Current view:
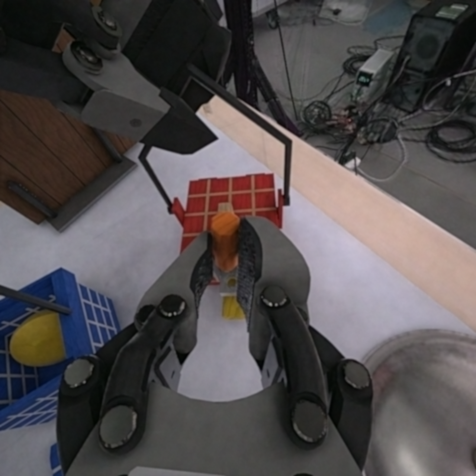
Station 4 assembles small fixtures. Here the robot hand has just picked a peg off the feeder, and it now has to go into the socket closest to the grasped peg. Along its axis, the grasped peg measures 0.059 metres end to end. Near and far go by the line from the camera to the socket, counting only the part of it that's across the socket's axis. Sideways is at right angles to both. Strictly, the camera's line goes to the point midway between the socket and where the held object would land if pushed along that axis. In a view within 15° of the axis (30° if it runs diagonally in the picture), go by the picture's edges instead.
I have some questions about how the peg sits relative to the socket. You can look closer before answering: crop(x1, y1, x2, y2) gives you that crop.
crop(160, 230, 260, 330)
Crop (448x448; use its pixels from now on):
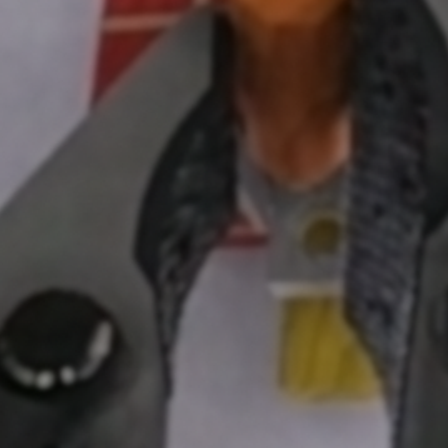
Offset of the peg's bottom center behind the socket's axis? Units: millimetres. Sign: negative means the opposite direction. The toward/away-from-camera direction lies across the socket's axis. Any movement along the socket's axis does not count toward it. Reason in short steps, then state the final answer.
Bottom at (301, 180), socket at (319, 227)
Gap along the axis ≈ 15.4 mm
Pushed straight in, it lands at (317, 216)
Its miss has a component of 9.8 px away from the viewer
Scale that way ≈ 5.94 px/mm
Offset = 9.8 / 5.94 = 1.6 mm
Answer: 1.6
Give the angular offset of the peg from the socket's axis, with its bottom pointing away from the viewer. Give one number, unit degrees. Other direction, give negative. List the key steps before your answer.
Bottom at (301, 180)
50 mm back along its center line: (294, 10)
If it were straight, that would be at (221, 6)
The difference has a component of 31.0 px toward the viewer
At about 7.8 px/mm, that's 31.0 / 7.8 = 4.0 mm
Its rear end leans asin(4.0 / 50) = 5° that way, so its bottom points away from the viewer
Answer: 5
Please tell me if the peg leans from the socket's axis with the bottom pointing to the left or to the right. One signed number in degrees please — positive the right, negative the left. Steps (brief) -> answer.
Bottom at (301, 180)
50 mm back along its center line: (294, 10)
If it were straight, that would be at (221, 6)
The difference has a component of 64.4 px to the right
At about 9.29 px/mm, that's 64.4 / 9.29 = 6.9 mm
Its rear end leans asin(6.9 / 50) = 8° that way, so its bottom points to the left
Answer: -8
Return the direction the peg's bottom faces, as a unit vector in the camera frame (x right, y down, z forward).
[-0.02, 0.48, 0.88]
